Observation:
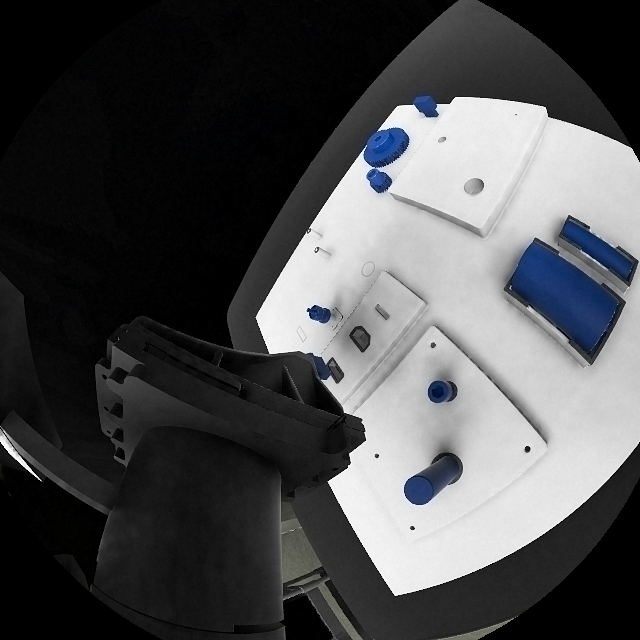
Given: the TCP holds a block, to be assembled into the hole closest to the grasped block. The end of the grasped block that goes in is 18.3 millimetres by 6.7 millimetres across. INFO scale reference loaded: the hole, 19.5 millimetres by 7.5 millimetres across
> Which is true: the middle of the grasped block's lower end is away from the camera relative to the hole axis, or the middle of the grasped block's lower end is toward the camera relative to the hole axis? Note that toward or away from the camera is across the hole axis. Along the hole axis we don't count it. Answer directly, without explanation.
toward
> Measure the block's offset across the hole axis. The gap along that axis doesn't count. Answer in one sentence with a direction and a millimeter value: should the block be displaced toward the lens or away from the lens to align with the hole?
It should be displaced 10 mm away from the lens.
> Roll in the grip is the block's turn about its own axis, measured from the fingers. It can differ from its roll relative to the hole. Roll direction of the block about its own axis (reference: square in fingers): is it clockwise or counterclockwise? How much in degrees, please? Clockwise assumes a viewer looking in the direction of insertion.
clockwise, 1°
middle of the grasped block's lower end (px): (323, 368)
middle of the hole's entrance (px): (334, 370)
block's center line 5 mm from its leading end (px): (319, 367)
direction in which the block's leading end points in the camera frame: [0.73, 0.23, 0.64]
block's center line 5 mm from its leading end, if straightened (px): (319, 367)
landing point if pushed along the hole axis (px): (342, 371)
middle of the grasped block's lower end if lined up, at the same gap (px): (315, 367)
